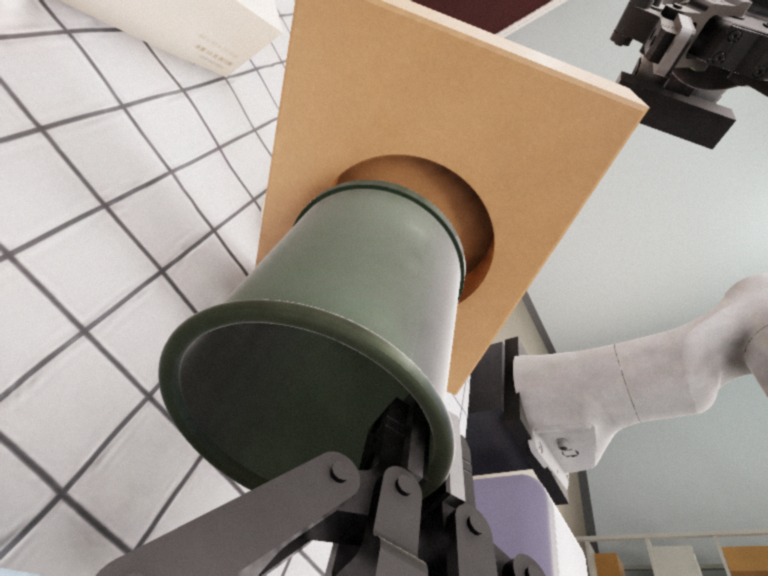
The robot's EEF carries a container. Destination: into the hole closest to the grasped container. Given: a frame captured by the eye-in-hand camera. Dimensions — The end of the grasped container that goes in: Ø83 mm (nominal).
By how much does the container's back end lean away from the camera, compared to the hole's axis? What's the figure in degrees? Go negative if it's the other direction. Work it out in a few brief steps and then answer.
If it were straight, the container would be seen about 35° from end-on
It's seen about 34° from end-on
Its back end leans 35 - 34 = 1° closer to the camera, so its leading end points farther from the camera
Answer: -1

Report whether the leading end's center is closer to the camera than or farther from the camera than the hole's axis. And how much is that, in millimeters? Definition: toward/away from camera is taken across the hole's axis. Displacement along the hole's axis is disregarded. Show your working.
Leading end at [376, 264], hole at [401, 243]
Gap along the axis ≈ 9.9 mm
Pushed straight in, it lands at [380, 254]
Its miss has a component of 17.8 px farther from the camera
Scale that way ≈ 1.76 px/mm
Offset = 17.8 / 1.76 = 10.1 mm
Answer: 10.1 mm farther
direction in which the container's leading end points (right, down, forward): [0.22, -0.55, 0.81]
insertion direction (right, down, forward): [0.23, -0.57, 0.79]
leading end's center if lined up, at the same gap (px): [397, 254]
